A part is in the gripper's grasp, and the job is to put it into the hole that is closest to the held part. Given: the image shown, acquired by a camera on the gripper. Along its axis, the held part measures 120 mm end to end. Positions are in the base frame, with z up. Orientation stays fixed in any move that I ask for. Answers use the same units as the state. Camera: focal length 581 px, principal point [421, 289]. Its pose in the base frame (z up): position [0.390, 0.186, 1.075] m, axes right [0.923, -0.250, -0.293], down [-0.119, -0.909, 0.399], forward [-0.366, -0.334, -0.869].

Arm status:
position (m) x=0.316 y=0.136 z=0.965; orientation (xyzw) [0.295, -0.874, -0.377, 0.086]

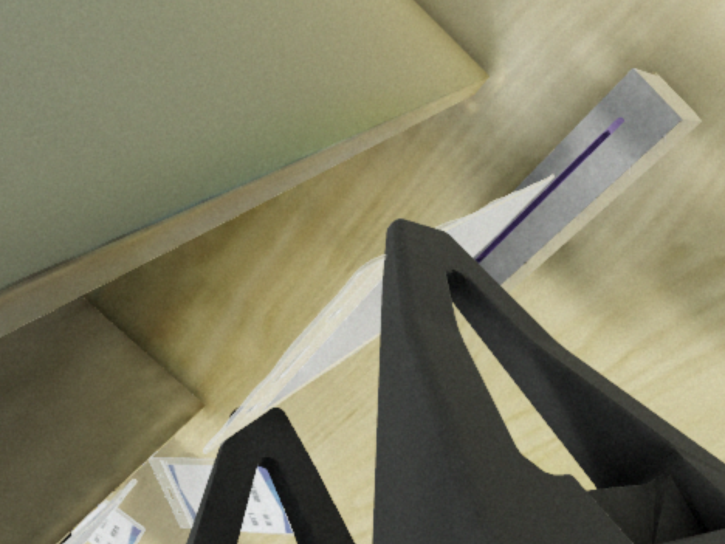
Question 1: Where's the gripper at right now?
x=0.316 y=0.136 z=0.965
